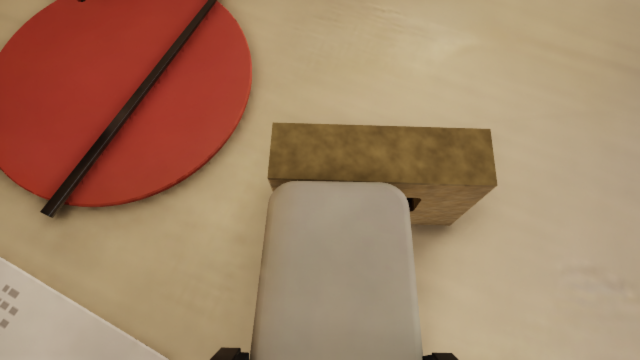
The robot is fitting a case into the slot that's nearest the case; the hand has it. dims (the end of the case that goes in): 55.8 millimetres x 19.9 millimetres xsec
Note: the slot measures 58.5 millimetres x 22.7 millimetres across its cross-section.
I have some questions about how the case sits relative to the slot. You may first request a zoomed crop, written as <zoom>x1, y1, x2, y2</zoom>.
<zoom>130, 0, 490, 360</zoom>
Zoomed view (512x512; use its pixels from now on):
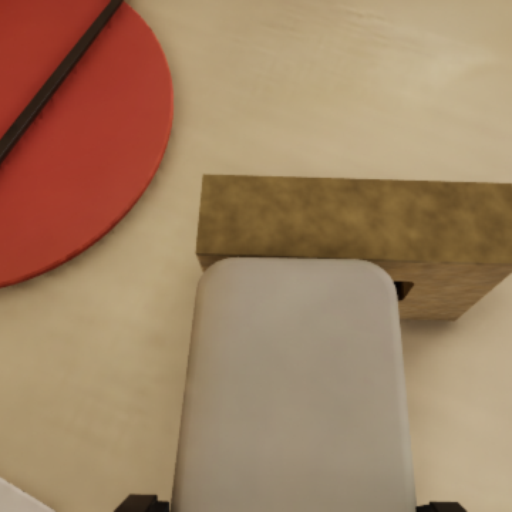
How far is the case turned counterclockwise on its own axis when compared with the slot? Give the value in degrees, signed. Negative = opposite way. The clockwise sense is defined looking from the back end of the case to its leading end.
1
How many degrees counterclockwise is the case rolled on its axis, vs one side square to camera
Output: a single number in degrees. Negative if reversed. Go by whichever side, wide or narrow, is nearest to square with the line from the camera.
0
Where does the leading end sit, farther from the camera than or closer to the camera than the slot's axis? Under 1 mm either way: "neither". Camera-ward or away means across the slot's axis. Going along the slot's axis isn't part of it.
closer
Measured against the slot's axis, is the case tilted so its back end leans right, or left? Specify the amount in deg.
right, 1°
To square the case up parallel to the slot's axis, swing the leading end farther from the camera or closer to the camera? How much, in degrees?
closer, 11°
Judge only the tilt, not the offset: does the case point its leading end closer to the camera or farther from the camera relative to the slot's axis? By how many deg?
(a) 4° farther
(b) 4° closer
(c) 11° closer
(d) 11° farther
d
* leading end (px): (296, 272)
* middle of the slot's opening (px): (323, 289)
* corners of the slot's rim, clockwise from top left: (236, 275), (416, 281), (402, 301), (240, 295)
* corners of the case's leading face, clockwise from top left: (217, 253), (376, 256), (367, 289), (224, 286)
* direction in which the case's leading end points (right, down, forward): [0.04, -0.85, 0.53]
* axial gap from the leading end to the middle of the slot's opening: 3.5 mm
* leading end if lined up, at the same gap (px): (323, 298)
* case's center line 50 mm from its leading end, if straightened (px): (291, 448)
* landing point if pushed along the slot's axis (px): (296, 261)
